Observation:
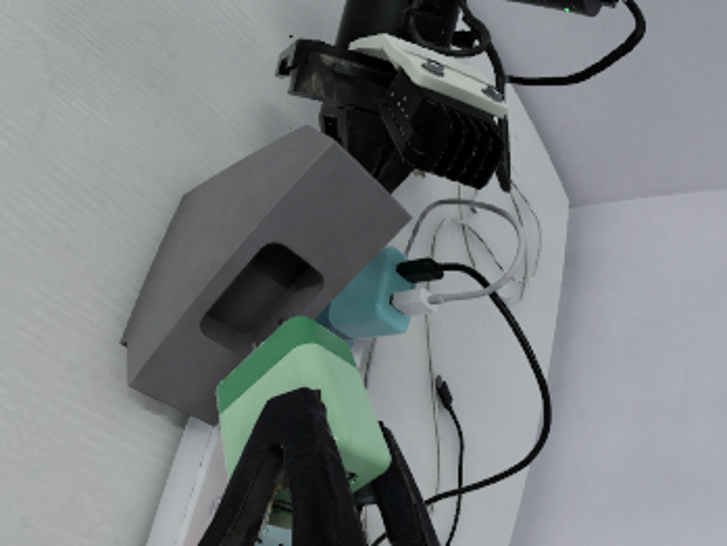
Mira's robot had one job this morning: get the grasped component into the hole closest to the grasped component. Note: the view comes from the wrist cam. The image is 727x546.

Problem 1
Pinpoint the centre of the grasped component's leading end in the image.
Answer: [272, 333]
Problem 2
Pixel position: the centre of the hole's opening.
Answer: [262, 304]
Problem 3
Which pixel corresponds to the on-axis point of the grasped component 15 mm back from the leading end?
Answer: [280, 365]
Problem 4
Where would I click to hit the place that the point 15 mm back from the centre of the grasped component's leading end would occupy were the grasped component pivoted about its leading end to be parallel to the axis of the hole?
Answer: [283, 359]
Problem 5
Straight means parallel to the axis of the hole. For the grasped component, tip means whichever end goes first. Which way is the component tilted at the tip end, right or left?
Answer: Right
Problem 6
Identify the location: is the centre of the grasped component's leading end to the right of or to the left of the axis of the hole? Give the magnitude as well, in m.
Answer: 0.001 m left
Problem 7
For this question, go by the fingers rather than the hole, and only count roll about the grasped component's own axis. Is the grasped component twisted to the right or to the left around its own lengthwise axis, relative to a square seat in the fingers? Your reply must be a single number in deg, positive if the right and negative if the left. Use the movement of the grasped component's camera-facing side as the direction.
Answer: -1
